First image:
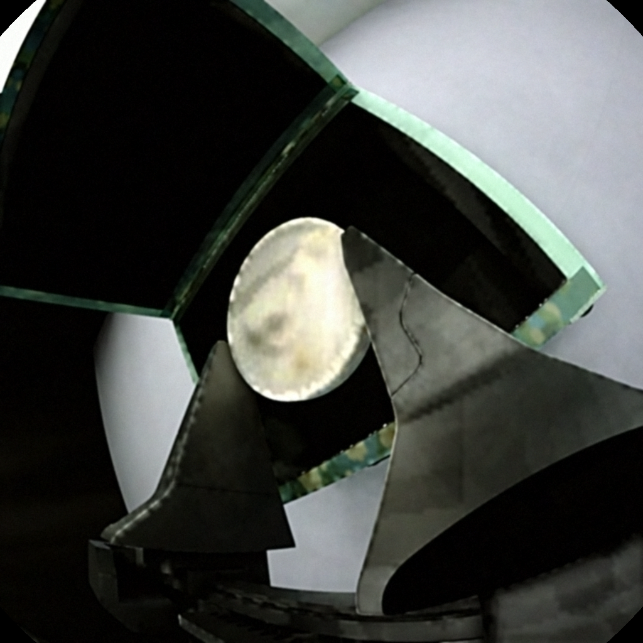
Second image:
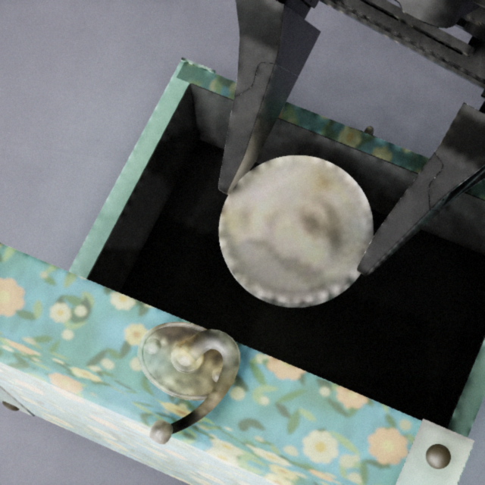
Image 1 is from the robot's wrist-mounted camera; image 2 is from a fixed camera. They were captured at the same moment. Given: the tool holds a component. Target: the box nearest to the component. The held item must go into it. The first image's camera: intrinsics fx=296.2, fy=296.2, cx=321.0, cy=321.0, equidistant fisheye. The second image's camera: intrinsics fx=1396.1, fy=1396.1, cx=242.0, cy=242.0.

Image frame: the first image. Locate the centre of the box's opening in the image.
(295, 307)
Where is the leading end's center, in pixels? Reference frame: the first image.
(300, 310)
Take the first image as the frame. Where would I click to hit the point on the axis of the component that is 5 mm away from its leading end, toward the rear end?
(289, 307)
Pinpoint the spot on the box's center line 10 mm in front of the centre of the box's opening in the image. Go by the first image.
(276, 304)
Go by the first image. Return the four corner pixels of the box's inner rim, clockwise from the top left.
(350, 101), (568, 279), (254, 497), (179, 322)
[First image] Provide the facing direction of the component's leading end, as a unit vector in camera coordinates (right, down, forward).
[0.60, 0.15, 0.78]
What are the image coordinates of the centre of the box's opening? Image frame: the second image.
(303, 264)
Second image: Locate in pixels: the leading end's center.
(297, 234)
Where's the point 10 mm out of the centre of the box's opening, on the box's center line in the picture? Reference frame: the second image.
(303, 255)
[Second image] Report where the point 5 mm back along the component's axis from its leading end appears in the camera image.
(296, 230)
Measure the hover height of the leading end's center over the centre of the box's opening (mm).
8.4
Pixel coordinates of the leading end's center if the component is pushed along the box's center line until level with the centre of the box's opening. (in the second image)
(296, 242)
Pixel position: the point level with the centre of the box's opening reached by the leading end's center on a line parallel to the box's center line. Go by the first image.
(315, 312)
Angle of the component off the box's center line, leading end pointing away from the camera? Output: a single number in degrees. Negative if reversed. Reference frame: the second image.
5
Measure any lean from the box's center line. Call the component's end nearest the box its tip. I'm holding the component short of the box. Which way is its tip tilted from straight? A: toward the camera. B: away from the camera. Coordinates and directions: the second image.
B
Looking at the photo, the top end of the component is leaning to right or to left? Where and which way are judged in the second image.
left
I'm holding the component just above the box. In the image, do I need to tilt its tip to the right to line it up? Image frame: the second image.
No
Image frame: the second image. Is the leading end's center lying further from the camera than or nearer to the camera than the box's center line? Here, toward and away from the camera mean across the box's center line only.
Further
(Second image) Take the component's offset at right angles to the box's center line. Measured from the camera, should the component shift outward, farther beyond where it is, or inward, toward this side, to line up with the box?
Inward
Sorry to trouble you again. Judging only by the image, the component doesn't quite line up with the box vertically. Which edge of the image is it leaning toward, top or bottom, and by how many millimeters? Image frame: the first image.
Bottom, 0.7 mm
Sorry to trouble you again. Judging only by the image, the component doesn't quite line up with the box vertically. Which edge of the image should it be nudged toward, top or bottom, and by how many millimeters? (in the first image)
Top, 0.7 mm
